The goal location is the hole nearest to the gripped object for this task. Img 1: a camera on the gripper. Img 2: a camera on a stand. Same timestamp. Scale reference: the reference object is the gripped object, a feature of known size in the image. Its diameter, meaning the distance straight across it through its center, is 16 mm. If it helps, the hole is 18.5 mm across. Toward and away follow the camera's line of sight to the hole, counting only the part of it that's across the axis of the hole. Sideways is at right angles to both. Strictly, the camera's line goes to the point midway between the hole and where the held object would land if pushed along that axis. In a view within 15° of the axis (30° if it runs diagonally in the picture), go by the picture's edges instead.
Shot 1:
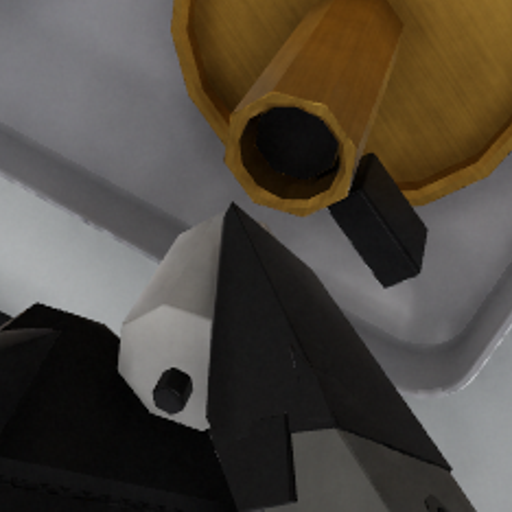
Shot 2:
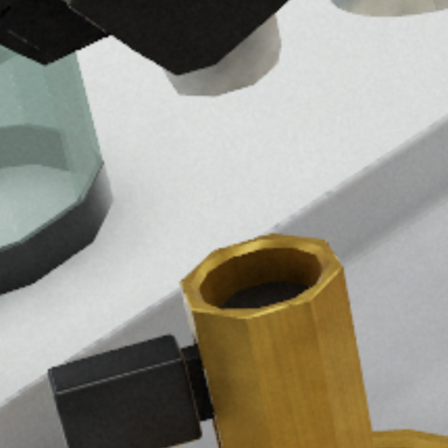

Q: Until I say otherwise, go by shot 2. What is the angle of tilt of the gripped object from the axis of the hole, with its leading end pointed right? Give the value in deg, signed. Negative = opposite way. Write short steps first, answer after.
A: Leading end at [223, 73]
10 mm back along its center line: [209, 7]
If it were straight, that would be at [210, 7]
The difference has a component of 0.5 px left
At about 7.5 px/mm, that's 0.5 / 7.5 = 0.1 mm
Its rear end leans asin(0.1 / 10) = 1° that way, so its leading end points right
Answer: 1
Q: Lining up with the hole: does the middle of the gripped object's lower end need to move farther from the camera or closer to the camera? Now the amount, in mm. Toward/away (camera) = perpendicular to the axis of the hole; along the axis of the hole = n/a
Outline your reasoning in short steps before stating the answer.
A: Shot 2: leading end at [223, 73], hole at [259, 273]
Shot 1: leading end at [238, 259], hole at [287, 156]
Let g be the gap along the axis, d the offset away from shot 2's camera, and s the offset to the right in shot 2
s ≈ 0.7 mm
In shot 2 it looks 28.5 mm out along the axis: 0.87 g + 0.49 d = 28.5
In shot 1 it looks 0.7 mm across the axis (right is positive): -0.6 d - 0.8 s = 0.7
Solving: g = 33.9 mm, d = -2.1 mm
Answer: farther, 2.1 mm
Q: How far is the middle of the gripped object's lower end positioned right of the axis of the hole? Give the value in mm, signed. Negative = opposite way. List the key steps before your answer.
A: Leading end at [223, 73], hole at [259, 273]
Gap along the axis ≈ 33.8 mm
Pushed straight in, it lands at [265, 279]
Its miss has a component of 4.7 px right
Scale that way ≈ 6.84 px/mm
Offset = 4.7 / 6.84 = 0.7 mm
Answer: 0.7
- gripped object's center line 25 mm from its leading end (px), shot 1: [174, 388]
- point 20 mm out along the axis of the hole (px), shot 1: [255, 215]
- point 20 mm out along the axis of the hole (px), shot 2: [235, 155]
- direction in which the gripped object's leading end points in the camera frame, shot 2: [0.30, 0.80, 0.52]
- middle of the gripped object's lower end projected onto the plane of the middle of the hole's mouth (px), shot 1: [296, 149]
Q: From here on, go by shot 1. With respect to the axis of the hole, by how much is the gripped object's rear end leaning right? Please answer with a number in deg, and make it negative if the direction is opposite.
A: 1
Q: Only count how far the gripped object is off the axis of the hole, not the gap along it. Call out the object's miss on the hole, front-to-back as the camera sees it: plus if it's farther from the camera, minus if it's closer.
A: -2.1 mm
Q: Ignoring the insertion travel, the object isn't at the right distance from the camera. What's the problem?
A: It's too close to the camera.
